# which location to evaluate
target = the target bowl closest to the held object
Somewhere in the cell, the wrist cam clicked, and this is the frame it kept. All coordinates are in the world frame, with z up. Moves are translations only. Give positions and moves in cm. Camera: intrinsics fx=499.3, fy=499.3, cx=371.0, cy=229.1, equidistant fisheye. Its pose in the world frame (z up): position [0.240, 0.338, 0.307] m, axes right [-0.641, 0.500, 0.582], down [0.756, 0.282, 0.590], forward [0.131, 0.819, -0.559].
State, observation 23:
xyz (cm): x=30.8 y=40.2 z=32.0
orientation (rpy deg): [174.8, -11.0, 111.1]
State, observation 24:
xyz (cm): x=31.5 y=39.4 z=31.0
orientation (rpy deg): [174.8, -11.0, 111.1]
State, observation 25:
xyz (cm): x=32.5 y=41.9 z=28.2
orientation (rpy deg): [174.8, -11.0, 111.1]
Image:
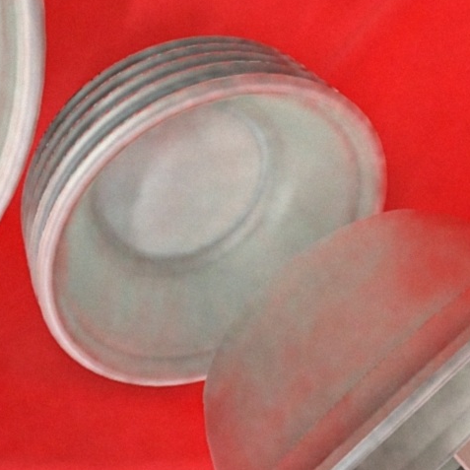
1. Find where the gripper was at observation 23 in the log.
x=30.8 y=40.2 z=32.0
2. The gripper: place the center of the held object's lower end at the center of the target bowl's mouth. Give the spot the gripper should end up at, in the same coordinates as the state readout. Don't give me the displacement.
x=33.7 y=41.3 z=23.8
